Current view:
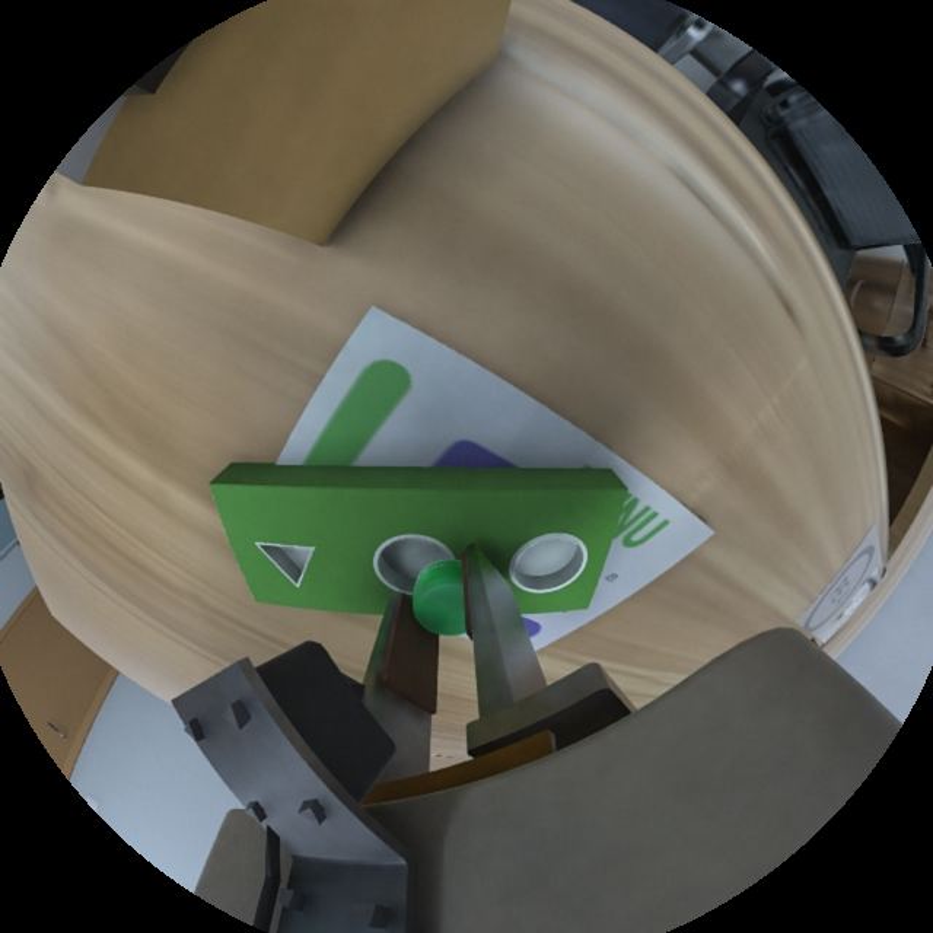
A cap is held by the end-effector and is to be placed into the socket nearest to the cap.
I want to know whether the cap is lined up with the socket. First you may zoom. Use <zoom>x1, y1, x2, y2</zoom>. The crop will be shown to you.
<zoom>310, 460, 540, 690</zoom>
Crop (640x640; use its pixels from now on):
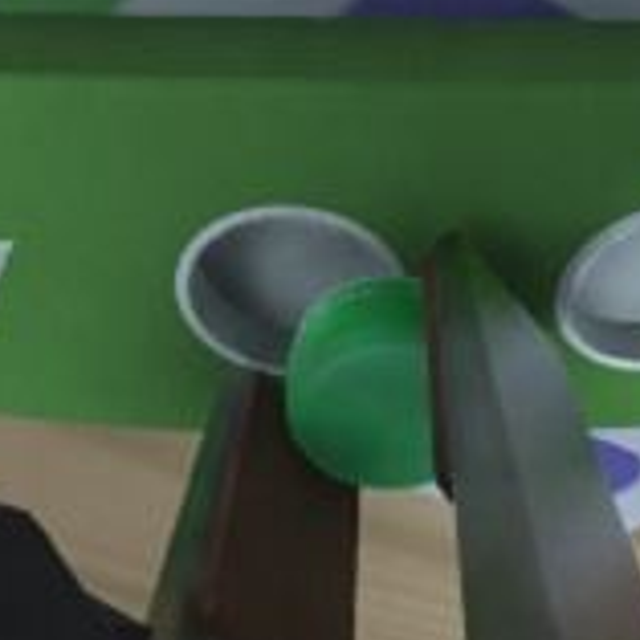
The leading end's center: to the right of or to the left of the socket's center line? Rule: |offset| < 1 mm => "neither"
Right
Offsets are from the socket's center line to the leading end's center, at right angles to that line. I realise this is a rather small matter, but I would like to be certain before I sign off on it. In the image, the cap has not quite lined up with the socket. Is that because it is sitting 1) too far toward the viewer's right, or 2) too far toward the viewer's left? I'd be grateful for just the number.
1
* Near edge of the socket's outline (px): [291, 216]
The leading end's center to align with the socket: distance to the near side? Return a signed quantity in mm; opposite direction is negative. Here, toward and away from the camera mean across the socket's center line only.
8.0
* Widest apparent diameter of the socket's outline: 209 px
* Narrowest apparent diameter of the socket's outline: 150 px
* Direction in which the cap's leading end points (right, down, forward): [-0.06, -0.28, 0.96]
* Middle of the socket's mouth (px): [291, 298]
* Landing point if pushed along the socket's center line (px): [390, 340]
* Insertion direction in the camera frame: [-0.05, -0.45, 0.89]
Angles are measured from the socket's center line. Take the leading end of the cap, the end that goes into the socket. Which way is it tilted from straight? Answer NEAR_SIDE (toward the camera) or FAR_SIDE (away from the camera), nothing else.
FAR_SIDE
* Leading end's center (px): [390, 356]
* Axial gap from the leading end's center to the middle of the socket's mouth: 3.4 mm
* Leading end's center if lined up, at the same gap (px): [290, 314]
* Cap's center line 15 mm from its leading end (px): [392, 419]
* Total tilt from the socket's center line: 10°
